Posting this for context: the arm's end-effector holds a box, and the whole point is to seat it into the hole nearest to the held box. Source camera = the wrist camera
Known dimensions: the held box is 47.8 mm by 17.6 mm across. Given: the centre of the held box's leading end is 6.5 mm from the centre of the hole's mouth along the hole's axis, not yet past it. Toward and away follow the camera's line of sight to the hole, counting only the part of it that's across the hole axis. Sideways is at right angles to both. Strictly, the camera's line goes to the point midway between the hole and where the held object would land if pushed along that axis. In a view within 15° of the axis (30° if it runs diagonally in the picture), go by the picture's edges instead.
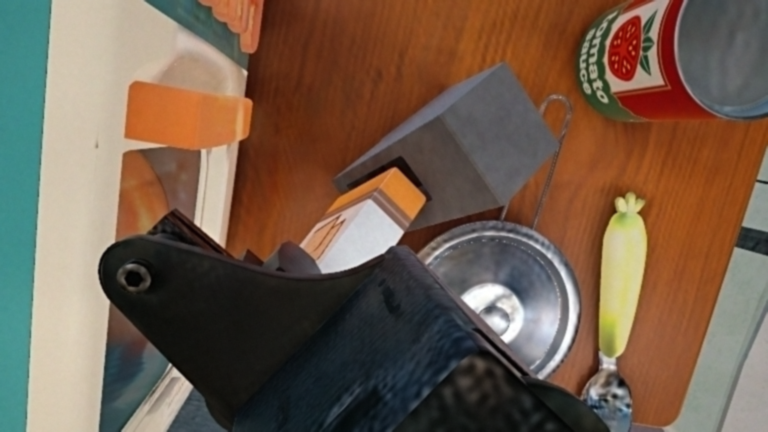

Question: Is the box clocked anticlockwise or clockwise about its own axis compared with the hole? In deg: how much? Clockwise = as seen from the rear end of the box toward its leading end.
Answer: 0°
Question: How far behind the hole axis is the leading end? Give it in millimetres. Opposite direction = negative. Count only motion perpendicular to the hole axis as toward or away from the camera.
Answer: -5.6
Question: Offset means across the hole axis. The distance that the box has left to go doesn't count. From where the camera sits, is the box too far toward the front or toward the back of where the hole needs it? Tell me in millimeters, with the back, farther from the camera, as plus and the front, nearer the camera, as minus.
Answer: -5.6 mm
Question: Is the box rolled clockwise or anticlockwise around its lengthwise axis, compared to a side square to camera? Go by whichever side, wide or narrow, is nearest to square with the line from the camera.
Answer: Clockwise
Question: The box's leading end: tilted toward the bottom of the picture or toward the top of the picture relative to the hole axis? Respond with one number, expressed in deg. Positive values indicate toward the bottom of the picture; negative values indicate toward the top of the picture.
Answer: -10
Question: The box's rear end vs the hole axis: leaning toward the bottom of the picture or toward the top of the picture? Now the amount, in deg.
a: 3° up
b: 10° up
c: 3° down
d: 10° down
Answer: d
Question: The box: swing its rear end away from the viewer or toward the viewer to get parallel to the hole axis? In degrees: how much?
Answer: 1° away
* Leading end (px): (380, 196)
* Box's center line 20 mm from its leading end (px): (352, 232)
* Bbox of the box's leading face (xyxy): [339, 164, 429, 222]
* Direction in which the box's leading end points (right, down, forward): [0.52, -0.71, 0.48]
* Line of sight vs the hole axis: 60°
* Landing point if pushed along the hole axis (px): (390, 187)
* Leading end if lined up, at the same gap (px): (375, 200)
